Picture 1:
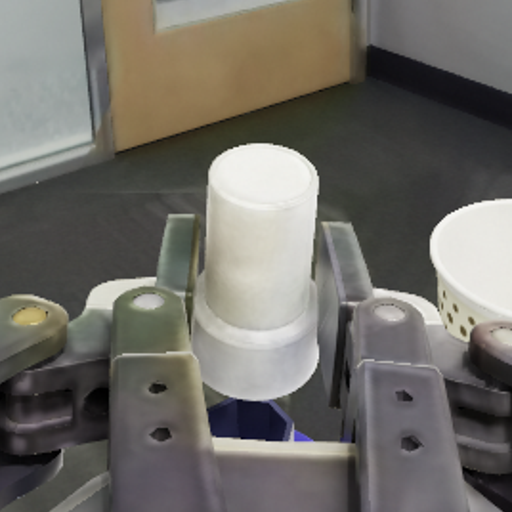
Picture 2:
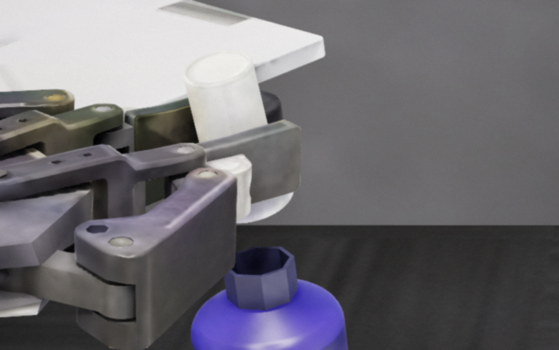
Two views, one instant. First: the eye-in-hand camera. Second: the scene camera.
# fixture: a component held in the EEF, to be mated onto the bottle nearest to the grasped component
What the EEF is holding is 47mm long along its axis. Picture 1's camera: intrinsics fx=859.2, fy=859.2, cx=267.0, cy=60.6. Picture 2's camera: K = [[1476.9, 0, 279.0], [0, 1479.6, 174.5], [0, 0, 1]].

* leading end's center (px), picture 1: x=252, y=348
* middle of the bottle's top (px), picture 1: x=243, y=429
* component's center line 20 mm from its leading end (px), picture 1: x=257, y=278
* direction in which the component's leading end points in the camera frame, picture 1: [-0.06, 0.88, 0.47]
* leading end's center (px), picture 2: x=249, y=197
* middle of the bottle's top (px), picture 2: x=258, y=261
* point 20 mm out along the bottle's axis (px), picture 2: x=250, y=205
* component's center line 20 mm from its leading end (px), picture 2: x=236, y=143
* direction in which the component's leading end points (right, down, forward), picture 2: [0.19, 0.83, 0.52]
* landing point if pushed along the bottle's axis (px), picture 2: x=258, y=265
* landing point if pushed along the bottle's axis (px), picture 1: x=255, y=435

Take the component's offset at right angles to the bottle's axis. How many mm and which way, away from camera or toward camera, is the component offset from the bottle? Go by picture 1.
2 mm toward the camera.

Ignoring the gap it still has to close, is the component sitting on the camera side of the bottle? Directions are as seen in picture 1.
Yes

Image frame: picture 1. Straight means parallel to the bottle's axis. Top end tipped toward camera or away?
toward

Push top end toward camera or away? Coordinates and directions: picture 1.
away

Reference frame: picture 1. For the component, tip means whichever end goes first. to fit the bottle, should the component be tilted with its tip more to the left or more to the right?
right

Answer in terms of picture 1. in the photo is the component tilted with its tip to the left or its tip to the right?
left

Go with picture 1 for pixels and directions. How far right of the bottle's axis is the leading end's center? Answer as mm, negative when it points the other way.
3

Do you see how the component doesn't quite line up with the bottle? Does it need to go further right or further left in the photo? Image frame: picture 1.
It needs to go further left.
